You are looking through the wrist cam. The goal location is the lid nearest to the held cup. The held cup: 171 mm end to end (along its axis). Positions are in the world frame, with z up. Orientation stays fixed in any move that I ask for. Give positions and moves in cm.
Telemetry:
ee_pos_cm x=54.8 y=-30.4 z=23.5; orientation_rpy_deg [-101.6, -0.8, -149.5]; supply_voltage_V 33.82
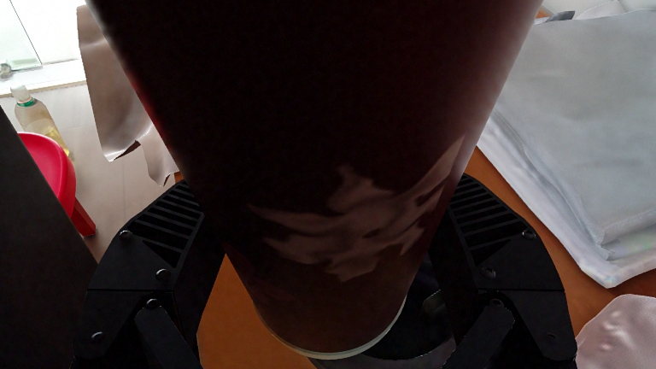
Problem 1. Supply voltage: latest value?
33.82 V
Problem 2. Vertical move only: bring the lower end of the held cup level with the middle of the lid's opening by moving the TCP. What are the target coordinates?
x=54.8 y=-30.4 z=22.8
